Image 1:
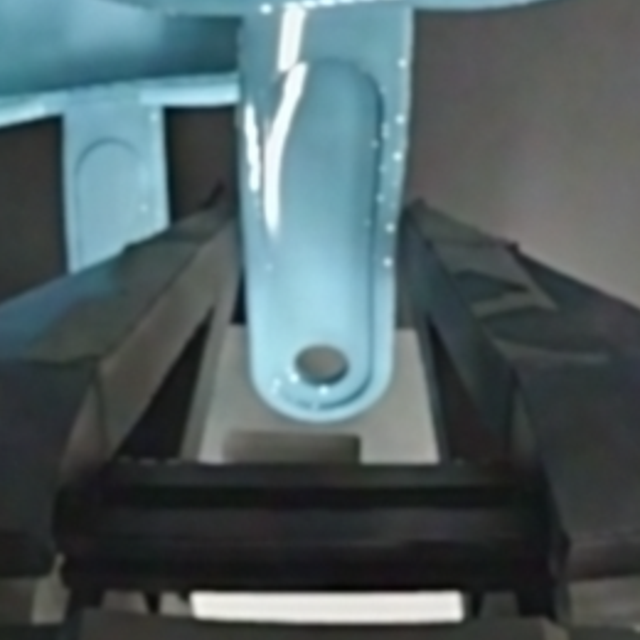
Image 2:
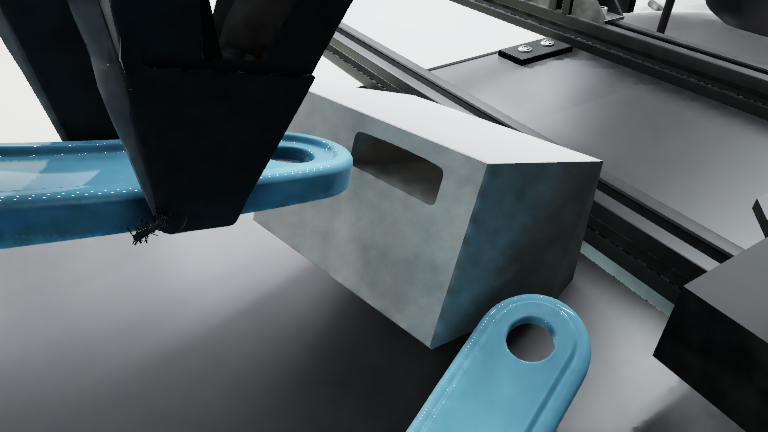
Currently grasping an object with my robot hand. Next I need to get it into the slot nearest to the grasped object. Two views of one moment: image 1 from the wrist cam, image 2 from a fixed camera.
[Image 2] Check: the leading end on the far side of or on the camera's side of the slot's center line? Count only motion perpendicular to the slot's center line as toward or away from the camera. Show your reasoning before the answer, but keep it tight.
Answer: Image 2: leading end at (337, 156), slot at (393, 165)
Image 1: leading end at (318, 410), slot at (291, 449)
Let g be the gap along the axis, d the offset away from image 2's camera, and s the offset downward in image 2
s ≈ -2.2 mm
In image 2 it looks 12.7 mm out along the axis: 0.66 g + 0.75 d + 0.01 s = 12.7
In image 1 it looks 5.5 mm across the axis (right is positive): 0.96 d - 0.28 s = 5.5
Solving: g = 13.5 mm, d = 5.1 mm
Answer: far side
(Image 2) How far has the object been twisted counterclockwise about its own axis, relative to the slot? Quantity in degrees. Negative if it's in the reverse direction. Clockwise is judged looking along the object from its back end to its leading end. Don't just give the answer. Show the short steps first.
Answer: Across its leading end, its midline runs from (335, 170) to (339, 142)
Matched to the slot, that would run from (334, 170) to (339, 142)
So it's rolled about 1° counterclockwise
Answer: 1
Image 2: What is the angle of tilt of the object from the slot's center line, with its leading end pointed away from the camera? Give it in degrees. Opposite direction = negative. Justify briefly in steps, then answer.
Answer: If it were straight, the object would be seen about 48° from end-on
It's seen about 50° from end-on
Its back end leans 50 - 48 = 2° away from the camera, so its leading end points towards the camera
Answer: -2
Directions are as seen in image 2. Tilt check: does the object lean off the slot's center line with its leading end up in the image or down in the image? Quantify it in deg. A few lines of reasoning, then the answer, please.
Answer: Leading end at (337, 156)
50 mm back along its center line: (99, 180)
If it were straight, that would be at (100, 157)
The difference has a component of 22.7 px down in the image
At about 6.36 px/mm, that's 22.7 / 6.36 = 3.6 mm
Its back end leans asin(3.6 / 50) = 4° that way, so its leading end points up in the image
Answer: up, 4 degrees
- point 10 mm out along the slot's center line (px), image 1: (291, 419)
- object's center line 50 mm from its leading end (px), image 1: (324, 199)
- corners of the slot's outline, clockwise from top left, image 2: (356, 128), (445, 167), (434, 207), (348, 164)
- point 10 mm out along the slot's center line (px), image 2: (363, 165)
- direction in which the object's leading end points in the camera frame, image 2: [0.70, -0.15, 0.70]
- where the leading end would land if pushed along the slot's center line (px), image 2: (377, 156)
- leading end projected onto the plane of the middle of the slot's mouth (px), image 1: (317, 451)
